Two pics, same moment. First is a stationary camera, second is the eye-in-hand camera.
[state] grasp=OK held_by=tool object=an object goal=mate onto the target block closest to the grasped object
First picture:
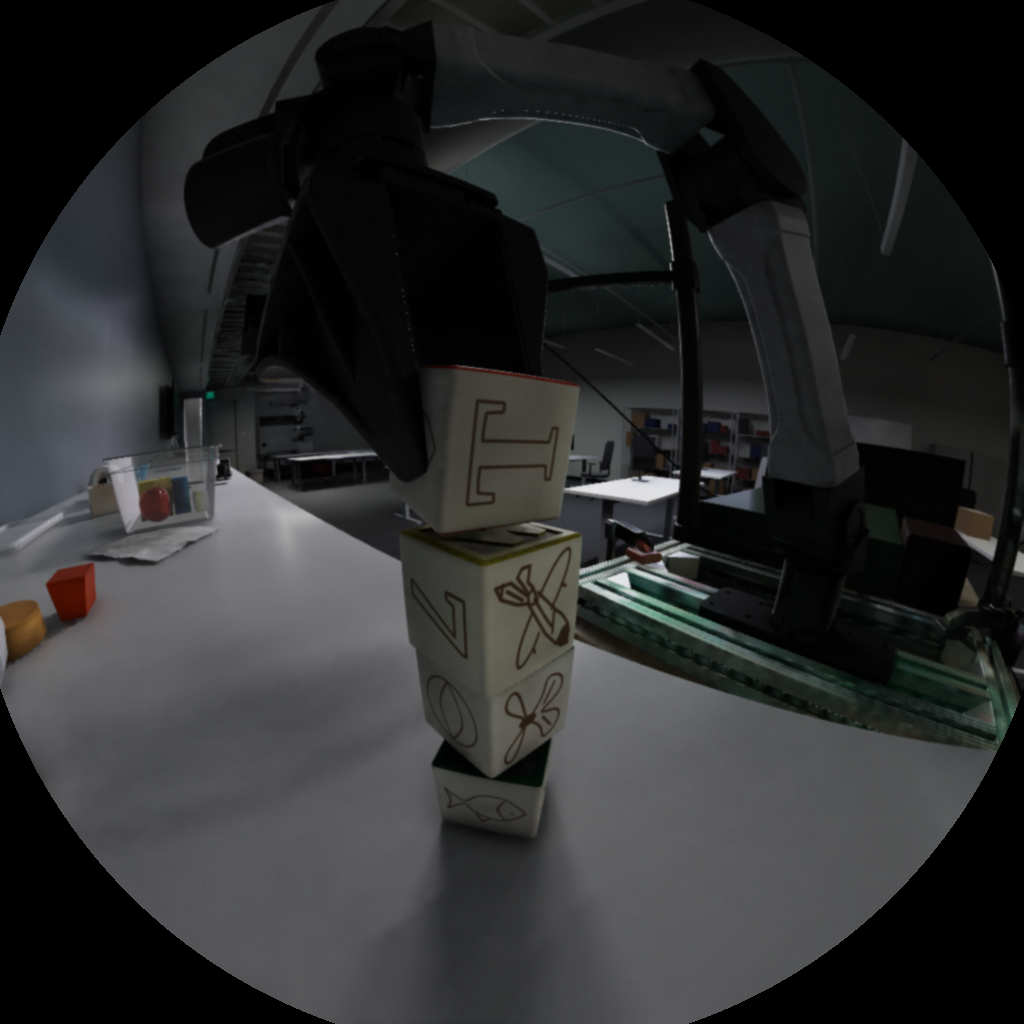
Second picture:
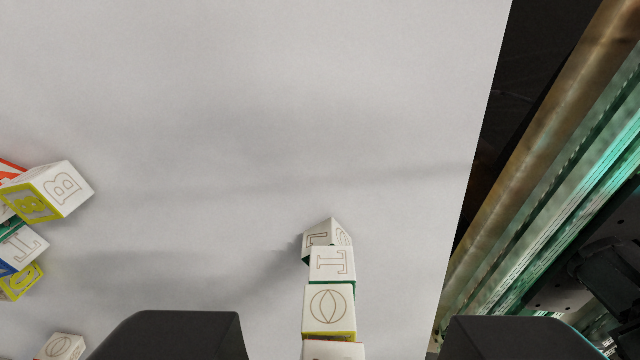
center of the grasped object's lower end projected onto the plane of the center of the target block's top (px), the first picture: (469, 525)
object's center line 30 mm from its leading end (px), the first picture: (483, 372)
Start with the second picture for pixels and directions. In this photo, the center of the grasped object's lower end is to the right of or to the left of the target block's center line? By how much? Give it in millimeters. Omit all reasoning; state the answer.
0 mm
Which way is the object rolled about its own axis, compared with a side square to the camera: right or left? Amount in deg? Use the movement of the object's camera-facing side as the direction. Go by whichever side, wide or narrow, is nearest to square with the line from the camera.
right, 7.7°
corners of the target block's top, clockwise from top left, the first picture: (396, 529), (493, 511), (585, 532), (483, 564)
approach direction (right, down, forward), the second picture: [0.01, -0.54, 0.84]
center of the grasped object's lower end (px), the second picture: (329, 349)
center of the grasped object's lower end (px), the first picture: (469, 504)
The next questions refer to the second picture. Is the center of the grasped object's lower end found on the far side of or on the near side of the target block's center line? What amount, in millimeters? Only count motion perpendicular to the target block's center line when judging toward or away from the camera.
near side, 7 mm
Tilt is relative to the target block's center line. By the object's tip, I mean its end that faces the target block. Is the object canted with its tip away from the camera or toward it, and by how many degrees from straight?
Tip toward the camera, 9.3°
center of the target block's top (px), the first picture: (489, 531)
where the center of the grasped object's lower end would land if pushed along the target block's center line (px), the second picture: (329, 339)
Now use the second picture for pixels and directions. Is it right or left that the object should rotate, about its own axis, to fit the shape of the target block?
left
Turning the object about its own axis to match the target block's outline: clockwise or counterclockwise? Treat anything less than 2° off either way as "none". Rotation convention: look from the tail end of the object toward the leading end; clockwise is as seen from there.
counterclockwise
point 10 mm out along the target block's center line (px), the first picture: (490, 486)
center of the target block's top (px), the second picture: (329, 346)
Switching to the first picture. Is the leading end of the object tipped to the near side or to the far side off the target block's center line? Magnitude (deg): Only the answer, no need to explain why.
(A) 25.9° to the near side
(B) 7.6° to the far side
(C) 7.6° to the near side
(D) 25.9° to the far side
B
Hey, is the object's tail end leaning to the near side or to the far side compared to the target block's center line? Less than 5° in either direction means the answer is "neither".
near side
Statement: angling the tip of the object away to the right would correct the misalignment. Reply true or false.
true
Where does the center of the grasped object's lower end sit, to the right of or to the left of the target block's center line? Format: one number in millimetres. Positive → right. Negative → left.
-4
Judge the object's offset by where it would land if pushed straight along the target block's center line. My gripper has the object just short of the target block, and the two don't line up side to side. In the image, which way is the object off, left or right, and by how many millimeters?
Left, 4 mm
